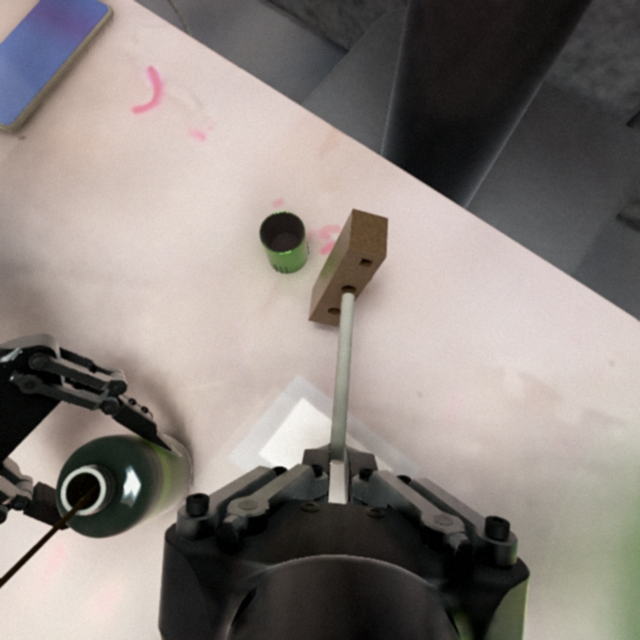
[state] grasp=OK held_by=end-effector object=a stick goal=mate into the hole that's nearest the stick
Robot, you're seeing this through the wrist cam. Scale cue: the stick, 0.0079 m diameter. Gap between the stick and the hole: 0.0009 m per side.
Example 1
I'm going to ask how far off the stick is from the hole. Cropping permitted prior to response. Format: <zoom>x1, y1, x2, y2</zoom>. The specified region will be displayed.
<zoom>300, 260, 400, 360</zoom>
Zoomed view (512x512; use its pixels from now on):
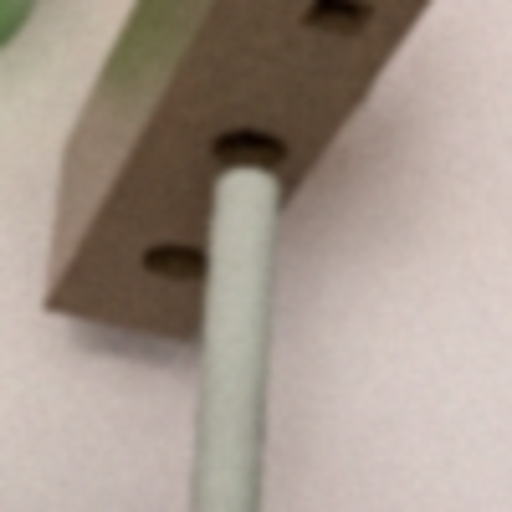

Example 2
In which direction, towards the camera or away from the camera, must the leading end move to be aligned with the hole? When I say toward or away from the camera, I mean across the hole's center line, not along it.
Away

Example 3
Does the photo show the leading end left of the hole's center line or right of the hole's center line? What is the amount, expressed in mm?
0 mm

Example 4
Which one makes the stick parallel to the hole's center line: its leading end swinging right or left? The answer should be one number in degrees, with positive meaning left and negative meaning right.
-1

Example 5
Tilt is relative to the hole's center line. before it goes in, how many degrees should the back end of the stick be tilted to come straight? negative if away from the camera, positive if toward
-5°
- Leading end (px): [247, 185]
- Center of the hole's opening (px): [249, 150]
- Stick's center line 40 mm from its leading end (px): [227, 468]
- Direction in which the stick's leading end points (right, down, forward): [0.09, -0.83, 0.54]
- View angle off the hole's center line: 58 deg
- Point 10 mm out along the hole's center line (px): [243, 219]
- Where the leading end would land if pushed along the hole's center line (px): [252, 138]
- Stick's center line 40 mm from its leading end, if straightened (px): [220, 482]
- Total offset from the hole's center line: 3 mm
